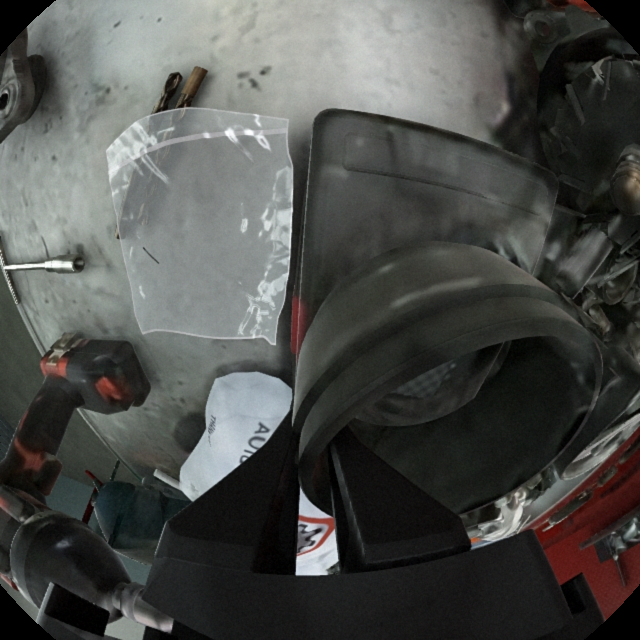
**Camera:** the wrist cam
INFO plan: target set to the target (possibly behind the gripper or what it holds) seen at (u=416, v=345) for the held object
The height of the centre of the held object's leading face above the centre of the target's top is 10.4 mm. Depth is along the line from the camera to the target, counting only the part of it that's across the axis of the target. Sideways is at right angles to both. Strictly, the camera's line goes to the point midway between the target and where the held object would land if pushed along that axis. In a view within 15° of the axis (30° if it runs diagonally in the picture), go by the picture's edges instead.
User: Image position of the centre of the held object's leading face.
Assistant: [423, 356]

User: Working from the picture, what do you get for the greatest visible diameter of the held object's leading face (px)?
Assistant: 225 px

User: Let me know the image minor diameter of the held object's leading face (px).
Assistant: 176 px

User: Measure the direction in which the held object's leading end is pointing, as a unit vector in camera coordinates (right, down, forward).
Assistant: [0.00, -0.50, 0.87]

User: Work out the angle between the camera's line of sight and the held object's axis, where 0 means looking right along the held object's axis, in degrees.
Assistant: 42.1°

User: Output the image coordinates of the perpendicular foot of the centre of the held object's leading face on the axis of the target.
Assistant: [422, 358]

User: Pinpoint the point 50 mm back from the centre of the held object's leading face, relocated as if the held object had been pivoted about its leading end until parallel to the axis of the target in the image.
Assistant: [456, 440]

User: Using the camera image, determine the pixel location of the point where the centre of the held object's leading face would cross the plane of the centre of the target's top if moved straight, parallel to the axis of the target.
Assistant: [417, 344]

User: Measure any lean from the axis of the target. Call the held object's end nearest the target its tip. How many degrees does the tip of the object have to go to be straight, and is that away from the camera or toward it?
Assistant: 2.7°, toward the camera

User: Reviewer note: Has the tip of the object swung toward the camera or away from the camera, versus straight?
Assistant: The tip has swung 2.7° away from the camera.

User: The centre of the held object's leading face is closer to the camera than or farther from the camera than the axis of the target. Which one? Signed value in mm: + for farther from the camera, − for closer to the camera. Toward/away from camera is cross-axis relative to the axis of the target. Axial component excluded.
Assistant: -0.8

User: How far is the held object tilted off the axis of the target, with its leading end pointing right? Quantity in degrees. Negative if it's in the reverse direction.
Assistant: -1.1

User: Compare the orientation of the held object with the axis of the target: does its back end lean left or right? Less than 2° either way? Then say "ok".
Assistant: ok
